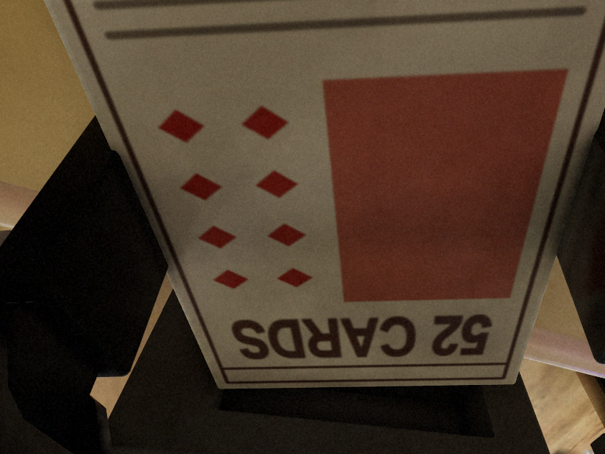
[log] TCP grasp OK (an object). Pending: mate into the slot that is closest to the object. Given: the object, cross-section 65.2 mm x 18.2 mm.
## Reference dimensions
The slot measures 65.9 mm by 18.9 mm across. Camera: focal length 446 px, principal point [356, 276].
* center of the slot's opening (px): [357, 390]
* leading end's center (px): [364, 354]
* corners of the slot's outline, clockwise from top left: [227, 344], [477, 374], [495, 438], [208, 408]
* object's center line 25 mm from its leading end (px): [359, 275]
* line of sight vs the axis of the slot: 39°
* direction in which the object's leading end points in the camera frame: [0.05, 0.74, 0.67]
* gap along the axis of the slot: 10 mm
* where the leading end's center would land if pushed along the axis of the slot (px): [356, 381]
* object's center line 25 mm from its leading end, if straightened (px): [388, 270]
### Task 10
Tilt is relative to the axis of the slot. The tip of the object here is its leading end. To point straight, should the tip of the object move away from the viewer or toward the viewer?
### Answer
toward
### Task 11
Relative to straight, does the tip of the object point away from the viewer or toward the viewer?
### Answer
away
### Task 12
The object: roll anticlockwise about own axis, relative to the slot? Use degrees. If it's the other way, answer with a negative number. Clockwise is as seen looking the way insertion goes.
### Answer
-1
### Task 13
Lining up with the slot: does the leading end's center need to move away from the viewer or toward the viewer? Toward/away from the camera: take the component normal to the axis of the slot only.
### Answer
toward
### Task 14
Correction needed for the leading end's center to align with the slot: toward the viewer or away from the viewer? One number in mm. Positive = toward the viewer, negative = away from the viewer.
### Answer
2
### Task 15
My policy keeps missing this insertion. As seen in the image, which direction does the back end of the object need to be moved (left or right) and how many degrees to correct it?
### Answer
Right, 12 degrees
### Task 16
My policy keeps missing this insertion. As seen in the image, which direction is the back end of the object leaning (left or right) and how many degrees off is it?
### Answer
Left, 12 degrees
